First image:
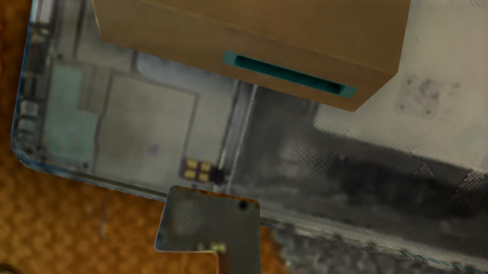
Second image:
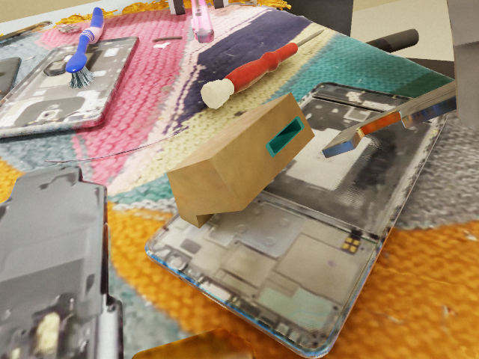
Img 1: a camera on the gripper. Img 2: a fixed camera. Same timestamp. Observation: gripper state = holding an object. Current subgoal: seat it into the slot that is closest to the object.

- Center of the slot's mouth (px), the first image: (289, 75)
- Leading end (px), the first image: (212, 189)
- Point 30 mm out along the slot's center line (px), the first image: (247, 252)
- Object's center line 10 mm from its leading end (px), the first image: (209, 250)
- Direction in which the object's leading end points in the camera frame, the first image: [0.02, -0.95, 0.31]
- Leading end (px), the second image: (330, 146)
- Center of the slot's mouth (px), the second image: (285, 135)
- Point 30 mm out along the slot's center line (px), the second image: (358, 112)
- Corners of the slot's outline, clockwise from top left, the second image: (268, 143), (296, 118), (301, 128), (274, 154)
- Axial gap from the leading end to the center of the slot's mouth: 21.0 mm
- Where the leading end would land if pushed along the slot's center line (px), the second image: (282, 158)
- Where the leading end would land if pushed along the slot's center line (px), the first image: (242, 74)
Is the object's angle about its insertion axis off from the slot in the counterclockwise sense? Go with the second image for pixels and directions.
No.
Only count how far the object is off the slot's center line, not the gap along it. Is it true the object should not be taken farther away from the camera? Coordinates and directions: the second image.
No
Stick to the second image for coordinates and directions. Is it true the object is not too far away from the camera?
Yes
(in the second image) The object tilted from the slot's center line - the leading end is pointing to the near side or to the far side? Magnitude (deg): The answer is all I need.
Near side, 10°
